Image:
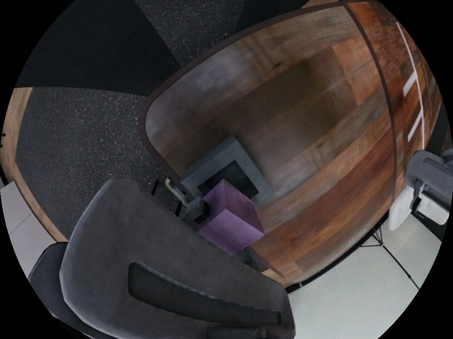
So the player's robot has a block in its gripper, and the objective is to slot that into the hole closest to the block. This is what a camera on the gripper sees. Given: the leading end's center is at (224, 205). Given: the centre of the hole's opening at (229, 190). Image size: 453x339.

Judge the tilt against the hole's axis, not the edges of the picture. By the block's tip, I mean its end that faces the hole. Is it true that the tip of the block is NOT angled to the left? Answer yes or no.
yes
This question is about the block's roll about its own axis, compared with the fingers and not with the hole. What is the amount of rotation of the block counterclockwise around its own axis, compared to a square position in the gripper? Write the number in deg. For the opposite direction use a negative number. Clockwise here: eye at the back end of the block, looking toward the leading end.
8
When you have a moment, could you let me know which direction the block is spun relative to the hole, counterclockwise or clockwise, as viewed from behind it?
Counterclockwise
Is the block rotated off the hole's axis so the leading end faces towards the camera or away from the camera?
towards
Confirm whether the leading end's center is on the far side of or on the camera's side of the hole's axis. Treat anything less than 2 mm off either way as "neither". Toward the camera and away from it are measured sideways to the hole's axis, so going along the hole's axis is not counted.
far side
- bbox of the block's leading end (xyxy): [193, 178, 255, 226]
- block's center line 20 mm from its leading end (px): (225, 216)
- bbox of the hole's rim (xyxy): [196, 159, 259, 215]
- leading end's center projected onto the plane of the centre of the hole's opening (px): (224, 202)
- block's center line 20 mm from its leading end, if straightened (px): (226, 215)
